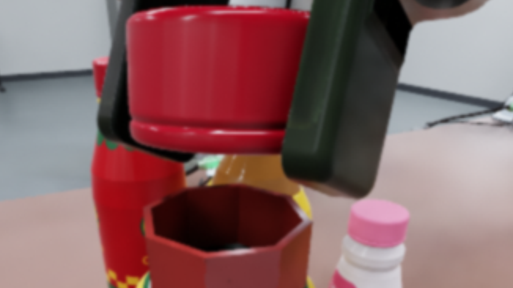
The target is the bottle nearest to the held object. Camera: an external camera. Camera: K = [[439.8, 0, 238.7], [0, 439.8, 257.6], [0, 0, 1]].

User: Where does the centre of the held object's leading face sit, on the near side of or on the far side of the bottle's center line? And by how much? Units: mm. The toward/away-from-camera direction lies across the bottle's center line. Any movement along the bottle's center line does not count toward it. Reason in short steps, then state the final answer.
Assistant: Leading end at (235, 140), bottle at (225, 214)
Gap along the axis ≈ 11.2 mm
Pushed straight on, it lands at (234, 199)
Its miss has a component of 14.9 px to the far side
Scale that way ≈ 2.25 px/mm
Offset = 14.9 / 2.25 = 6.6 mm
Answer: far side, 6.6 mm

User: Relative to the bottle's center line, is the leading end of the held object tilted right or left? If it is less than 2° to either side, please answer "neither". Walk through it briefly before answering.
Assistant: Leading end at (235, 140)
10 mm back along its center line: (236, 80)
If it were straight, that would be at (235, 80)
The difference has a component of 1.2 px right
At about 5.98 px/mm, that's 1.2 / 5.98 = 0.2 mm
Its tail end leans asin(0.2 / 10) = 1° that way, so its leading end points left
Answer: neither

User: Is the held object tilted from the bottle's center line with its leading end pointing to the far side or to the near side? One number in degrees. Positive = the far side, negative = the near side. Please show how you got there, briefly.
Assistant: If it were straight, the held object would be seen about 74° from end-on
It's seen about 83° from end-on
Its tail end leans 83 - 74 = 9° to the far side, so its leading end points to the near side
Answer: -9
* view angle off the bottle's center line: 65°
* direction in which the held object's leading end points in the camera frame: [-0.03, 0.93, 0.37]
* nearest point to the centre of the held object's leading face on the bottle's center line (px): (225, 152)
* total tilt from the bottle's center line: 9°
